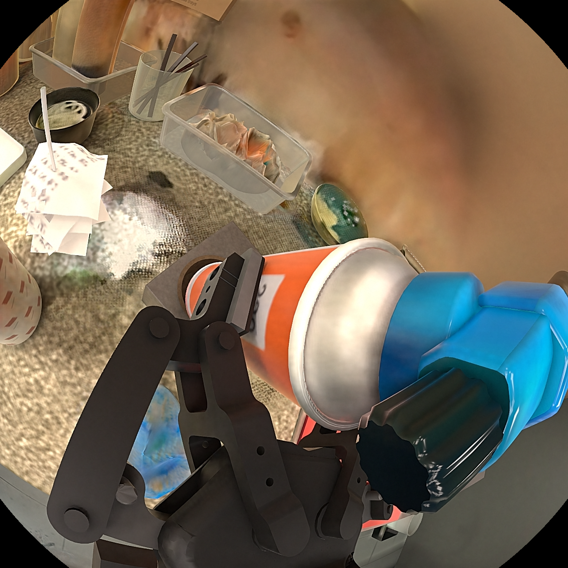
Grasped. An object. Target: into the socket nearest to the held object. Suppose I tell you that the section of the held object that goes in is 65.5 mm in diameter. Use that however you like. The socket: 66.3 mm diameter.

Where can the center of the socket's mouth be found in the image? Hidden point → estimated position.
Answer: (215,291)

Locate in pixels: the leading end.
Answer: (221,299)

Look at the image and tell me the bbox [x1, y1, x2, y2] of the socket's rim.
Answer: [181, 258, 245, 325]

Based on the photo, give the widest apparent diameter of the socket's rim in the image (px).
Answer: 69

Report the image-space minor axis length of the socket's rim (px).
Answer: 62

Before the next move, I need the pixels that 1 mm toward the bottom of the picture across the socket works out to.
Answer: 1.0

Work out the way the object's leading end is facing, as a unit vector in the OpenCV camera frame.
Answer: [-0.53, -0.03, 0.85]

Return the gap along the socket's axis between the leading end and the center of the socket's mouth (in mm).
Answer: 16.2

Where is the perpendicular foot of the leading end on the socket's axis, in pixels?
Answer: (221,286)

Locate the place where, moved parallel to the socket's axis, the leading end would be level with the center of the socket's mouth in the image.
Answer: (215,303)

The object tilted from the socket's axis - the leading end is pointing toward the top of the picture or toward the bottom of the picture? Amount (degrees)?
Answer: 19.3° up

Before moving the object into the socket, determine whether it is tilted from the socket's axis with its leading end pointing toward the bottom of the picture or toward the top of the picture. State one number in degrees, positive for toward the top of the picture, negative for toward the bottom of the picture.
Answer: 19.3

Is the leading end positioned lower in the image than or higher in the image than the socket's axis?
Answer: lower

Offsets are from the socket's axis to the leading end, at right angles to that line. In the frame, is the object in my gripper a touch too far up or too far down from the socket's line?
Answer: down

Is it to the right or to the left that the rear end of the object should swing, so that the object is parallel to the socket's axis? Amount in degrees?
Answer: 0.9° right

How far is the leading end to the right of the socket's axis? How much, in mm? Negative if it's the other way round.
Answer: 1.3
